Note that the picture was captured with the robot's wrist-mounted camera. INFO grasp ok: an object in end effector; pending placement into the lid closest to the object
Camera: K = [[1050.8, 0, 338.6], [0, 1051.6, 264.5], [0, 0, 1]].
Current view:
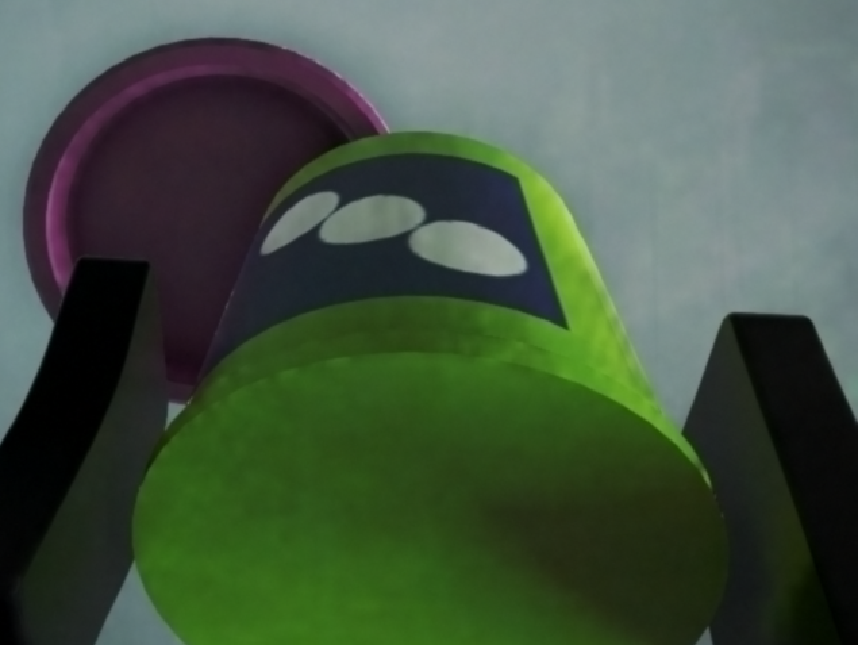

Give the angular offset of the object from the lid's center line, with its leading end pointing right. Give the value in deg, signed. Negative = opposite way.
1
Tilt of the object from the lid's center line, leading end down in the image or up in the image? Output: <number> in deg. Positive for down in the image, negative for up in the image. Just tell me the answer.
-20
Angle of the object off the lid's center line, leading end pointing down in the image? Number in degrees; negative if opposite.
-20
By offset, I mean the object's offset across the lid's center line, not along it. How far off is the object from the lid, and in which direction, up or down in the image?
1.2 mm down
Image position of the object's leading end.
x=416, y=262
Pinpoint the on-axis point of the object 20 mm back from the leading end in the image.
x=411, y=369
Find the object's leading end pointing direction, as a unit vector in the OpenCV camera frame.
[0.09, -0.54, 0.83]
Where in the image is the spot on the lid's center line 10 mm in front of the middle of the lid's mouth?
x=197, y=250
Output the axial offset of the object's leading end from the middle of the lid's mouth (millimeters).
8.8
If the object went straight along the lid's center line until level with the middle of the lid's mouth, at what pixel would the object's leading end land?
x=417, y=247
